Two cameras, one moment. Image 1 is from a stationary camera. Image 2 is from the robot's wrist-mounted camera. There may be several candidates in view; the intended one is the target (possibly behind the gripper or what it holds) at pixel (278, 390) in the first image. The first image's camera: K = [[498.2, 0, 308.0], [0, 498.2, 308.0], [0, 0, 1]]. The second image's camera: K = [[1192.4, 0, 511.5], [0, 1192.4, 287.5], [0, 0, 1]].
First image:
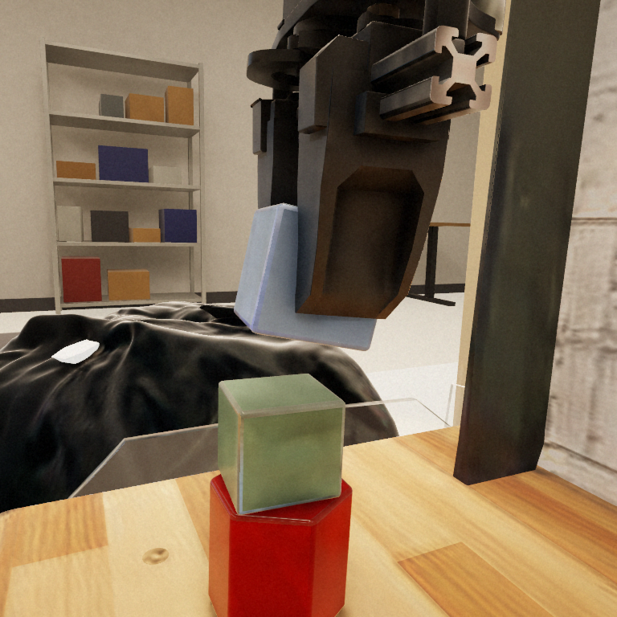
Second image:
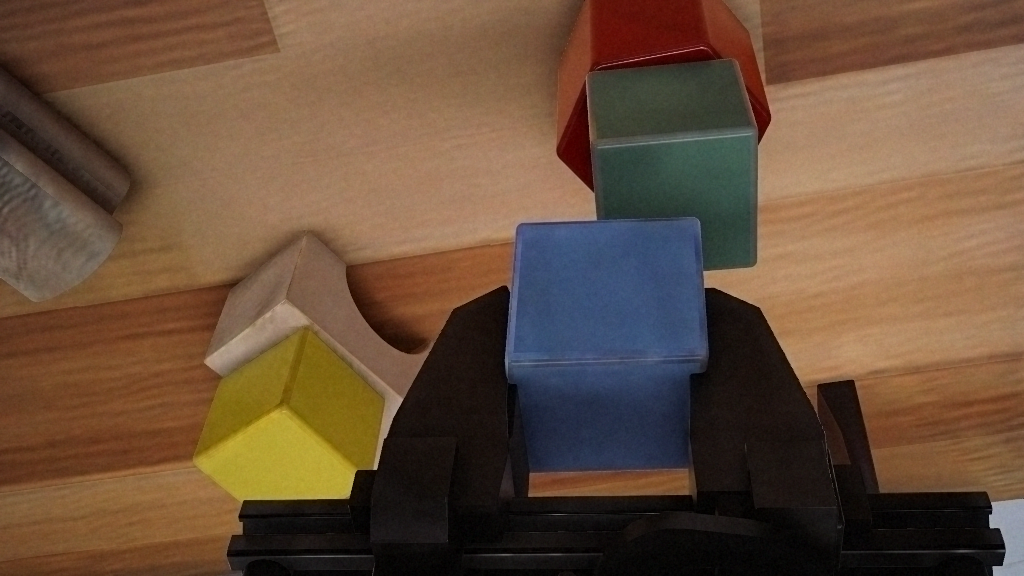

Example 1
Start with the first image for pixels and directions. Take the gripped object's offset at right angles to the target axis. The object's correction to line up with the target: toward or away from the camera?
Away

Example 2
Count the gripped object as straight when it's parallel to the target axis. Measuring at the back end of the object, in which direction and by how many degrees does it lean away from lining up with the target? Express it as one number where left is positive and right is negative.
-11°

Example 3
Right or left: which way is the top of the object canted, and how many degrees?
Right, 11 degrees

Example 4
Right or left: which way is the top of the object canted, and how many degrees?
Right, 11 degrees

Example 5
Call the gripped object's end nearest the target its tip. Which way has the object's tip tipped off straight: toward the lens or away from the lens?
Toward the lens, by 4°.

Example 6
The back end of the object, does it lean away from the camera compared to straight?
Yes

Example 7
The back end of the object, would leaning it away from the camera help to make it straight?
No

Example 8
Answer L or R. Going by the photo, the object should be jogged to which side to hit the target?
L
